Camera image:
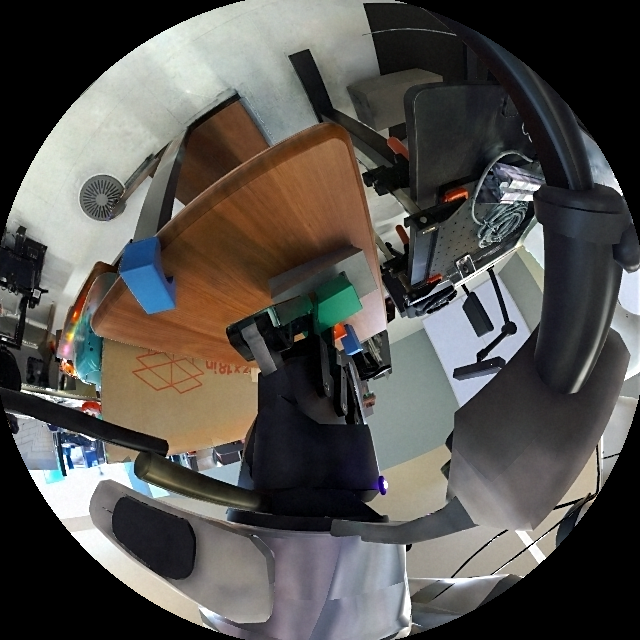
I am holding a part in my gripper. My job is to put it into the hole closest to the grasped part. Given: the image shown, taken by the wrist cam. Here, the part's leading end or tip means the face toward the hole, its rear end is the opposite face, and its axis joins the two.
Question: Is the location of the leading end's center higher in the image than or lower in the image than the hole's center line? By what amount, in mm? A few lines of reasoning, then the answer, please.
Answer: Leading end at (321, 300), hole at (323, 297)
Gap along the axis ≈ 3.5 mm
Pushed straight in, it lands at (320, 299)
Its miss has a component of 2.1 px toward the bottom of the picture
Scale that way ≈ 0.94 px/mm
Offset = 2.1 / 0.94 = 2.2 mm
Answer: 2.2 mm lower
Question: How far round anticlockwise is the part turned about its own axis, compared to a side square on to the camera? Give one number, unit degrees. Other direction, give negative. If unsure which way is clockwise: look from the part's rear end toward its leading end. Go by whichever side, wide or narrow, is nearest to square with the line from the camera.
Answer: -3
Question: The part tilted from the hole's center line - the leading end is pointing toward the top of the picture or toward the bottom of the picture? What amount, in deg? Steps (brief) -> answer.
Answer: Leading end at (321, 300)
20 mm back along its center line: (326, 309)
If it were straight, that would be at (326, 308)
The difference has a component of 1.2 px toward the bottom of the picture
At about 1.02 px/mm, that's 1.2 / 1.02 = 1.2 mm
Its rear end leans asin(1.2 / 20) = 3° that way, so its leading end points toward the top of the picture
Answer: 3 degrees up
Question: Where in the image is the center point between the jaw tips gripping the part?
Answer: (314, 310)
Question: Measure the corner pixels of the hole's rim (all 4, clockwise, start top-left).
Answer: (289, 299), (344, 270), (355, 295), (303, 323)
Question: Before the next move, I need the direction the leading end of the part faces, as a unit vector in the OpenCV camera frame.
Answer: [-0.26, -0.47, 0.85]
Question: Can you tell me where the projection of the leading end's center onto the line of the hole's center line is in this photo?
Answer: (324, 298)
